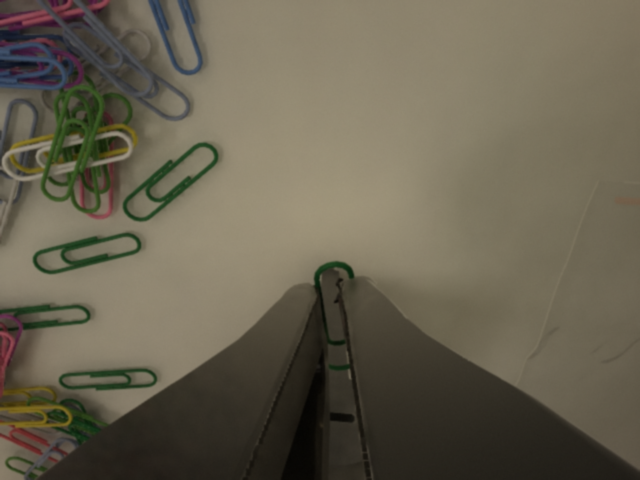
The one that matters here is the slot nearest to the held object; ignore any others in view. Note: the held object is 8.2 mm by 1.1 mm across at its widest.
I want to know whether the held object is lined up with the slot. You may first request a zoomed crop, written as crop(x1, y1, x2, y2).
crop(240, 220, 480, 460)
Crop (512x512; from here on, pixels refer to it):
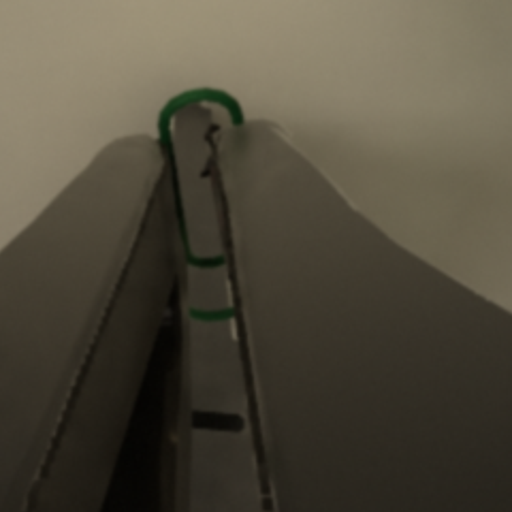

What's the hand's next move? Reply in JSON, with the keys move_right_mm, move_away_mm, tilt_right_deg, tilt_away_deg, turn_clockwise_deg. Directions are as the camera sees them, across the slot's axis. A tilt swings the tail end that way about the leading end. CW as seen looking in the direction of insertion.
{"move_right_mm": -0.1, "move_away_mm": -1.8, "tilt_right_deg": 12, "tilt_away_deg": 11, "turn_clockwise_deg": 8}

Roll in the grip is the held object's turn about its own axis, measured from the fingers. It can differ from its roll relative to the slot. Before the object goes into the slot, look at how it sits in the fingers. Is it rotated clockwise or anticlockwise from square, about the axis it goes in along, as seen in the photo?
It's rotated anticlockwise from square.

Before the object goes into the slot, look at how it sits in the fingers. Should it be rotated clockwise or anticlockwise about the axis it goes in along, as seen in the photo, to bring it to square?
It should be rotated clockwise.

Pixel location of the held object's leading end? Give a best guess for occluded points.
(221, 318)

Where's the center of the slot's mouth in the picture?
(198, 419)

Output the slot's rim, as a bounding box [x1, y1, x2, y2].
[151, 406, 245, 433]

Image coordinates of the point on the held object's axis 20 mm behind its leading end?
(202, 183)

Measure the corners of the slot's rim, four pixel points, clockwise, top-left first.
(152, 406), (244, 414), (245, 433), (151, 424)

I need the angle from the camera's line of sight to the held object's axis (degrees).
34°

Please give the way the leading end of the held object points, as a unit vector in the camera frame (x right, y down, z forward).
[0.11, 0.71, 0.69]

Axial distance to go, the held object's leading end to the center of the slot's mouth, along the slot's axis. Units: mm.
13 mm

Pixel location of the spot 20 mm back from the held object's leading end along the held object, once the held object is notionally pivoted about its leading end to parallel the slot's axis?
(256, 159)

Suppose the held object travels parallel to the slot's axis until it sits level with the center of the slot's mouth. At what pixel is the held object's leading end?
(202, 405)

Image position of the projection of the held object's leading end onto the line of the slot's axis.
(217, 332)
